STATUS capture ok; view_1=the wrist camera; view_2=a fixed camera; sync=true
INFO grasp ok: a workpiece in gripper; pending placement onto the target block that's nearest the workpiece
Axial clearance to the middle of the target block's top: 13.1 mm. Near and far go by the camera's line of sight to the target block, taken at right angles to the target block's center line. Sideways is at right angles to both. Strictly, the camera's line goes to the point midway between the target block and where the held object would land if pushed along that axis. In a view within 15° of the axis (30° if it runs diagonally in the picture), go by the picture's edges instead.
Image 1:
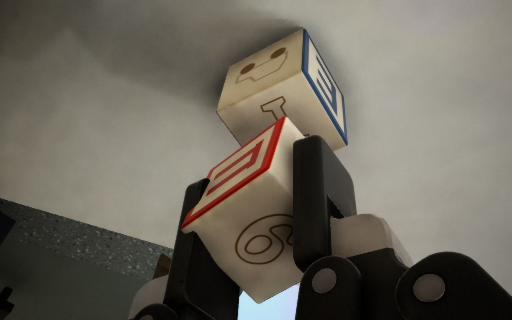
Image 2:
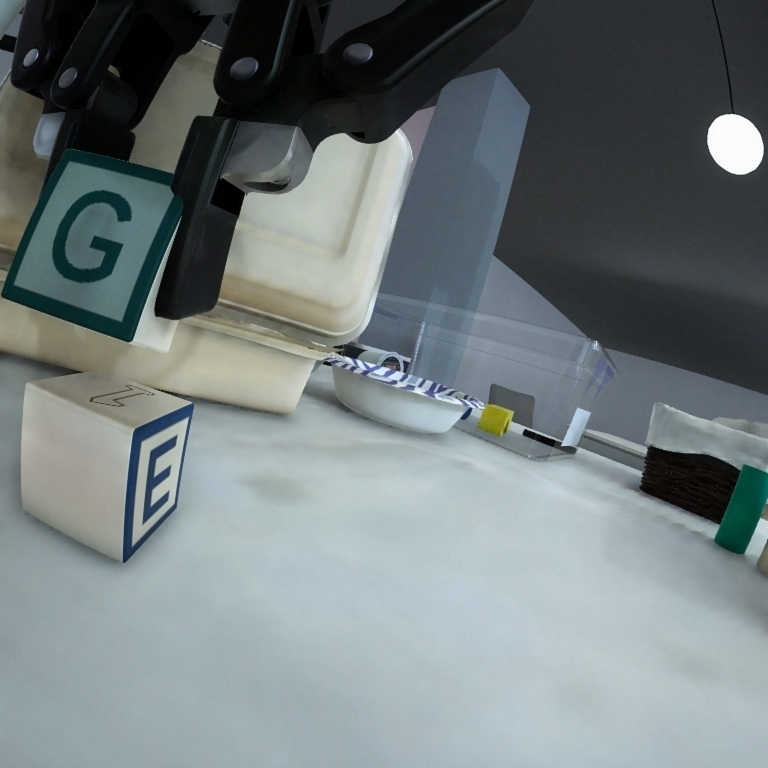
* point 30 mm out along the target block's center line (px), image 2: (146, 256)
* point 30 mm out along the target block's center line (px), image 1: (276, 195)
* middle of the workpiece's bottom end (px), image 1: (279, 179)
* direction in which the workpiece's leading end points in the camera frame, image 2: [-0.28, 0.96, -0.08]
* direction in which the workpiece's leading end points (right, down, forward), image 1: [0.18, -0.47, 0.86]

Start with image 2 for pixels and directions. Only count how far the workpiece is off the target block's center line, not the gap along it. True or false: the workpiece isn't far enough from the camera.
True
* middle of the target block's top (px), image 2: (114, 393)

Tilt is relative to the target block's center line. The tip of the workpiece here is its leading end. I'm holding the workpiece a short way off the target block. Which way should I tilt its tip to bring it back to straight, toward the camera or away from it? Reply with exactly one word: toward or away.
away

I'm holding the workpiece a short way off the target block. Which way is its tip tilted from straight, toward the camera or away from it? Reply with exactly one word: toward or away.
toward
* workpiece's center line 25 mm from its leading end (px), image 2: (134, 214)
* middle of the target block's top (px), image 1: (282, 129)

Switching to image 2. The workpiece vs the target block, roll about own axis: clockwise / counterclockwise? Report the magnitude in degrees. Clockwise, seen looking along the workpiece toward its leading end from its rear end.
counterclockwise, 12°
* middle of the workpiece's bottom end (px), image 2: (89, 329)
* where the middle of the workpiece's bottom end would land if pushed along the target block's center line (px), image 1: (281, 153)
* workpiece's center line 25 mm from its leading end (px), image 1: (265, 230)

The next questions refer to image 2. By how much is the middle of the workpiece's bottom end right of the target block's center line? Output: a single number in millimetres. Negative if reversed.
-8.0
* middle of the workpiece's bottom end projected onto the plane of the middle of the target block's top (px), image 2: (78, 391)
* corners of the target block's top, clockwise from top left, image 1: (213, 112), (303, 68), (349, 147), (264, 181)

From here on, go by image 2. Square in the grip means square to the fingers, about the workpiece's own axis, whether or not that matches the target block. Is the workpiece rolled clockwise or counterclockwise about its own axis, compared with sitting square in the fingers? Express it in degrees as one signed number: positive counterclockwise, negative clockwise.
+13

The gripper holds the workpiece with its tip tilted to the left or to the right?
The tip is tilted to the left.

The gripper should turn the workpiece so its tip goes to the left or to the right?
So the tip goes to the right.
